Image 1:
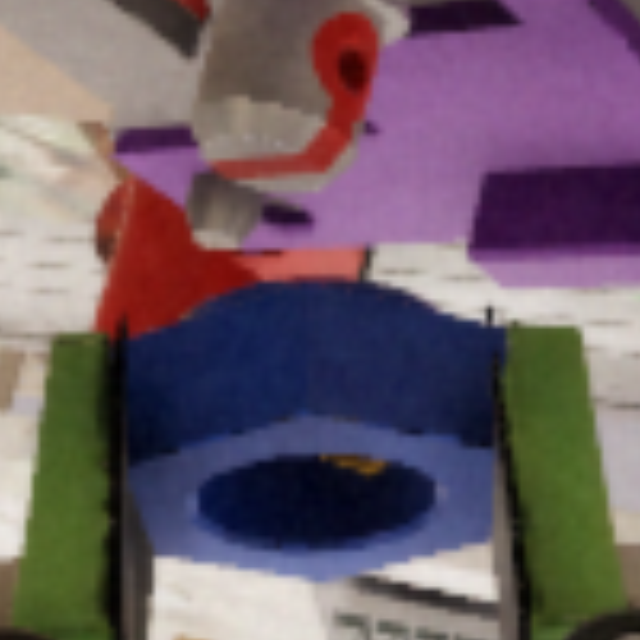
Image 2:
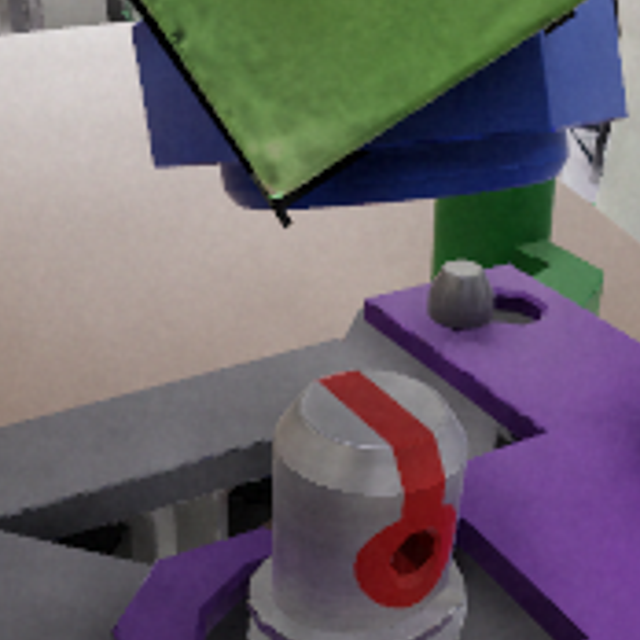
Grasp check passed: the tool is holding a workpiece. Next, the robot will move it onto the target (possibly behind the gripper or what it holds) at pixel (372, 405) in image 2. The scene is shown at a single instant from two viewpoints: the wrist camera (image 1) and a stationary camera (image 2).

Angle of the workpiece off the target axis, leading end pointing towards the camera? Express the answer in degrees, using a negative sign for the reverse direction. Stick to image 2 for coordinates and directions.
15

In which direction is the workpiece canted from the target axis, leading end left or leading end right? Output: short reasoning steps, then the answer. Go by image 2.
Leading end at [398, 187]
10 mm back along its center line: [381, 63]
If it were straight, that would be at [399, 65]
The difference has a component of 18.5 px left
At about 12.78 px/mm, that's 18.5 / 12.78 = 1.4 mm
Its tail end leans asin(1.4 / 10) = 8° that way, so its leading end points right
Final answer: Right

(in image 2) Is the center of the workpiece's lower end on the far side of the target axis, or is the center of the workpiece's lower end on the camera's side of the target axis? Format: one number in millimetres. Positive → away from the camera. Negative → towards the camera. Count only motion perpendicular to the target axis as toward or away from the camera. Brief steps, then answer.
Image 2: leading end at [398, 187], target at [372, 405]
Image 1: leading end at [311, 343], target at [264, 167]
Let g be the gap along the axis, d the offset away from image 2's camera, and s the offset to the right in image 2
s ≈ 1.3 mm
In image 2 it looks 17.4 mm out along the axis: 0.86 g + 0.52 d = 17.4
In image 1 it looks 8.2 mm across the axis (right is positive): 0.99 d + 0.11 s = 8.2
Solving: g = 15.3 mm, d = 8.1 mm
Final answer: 8.1
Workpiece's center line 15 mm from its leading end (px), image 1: [316, 496]
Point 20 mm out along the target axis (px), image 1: [212, 366]
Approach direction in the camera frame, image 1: [0.23, -0.93, 0.30]
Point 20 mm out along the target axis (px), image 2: [381, 163]
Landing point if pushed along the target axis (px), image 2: [391, 358]
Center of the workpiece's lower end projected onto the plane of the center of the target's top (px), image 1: [348, 190]

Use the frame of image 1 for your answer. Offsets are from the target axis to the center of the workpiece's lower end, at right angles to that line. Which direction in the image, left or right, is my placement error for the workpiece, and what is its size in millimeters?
Right, 8.1 mm

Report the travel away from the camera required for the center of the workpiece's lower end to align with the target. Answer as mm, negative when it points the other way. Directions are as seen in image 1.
-0.6
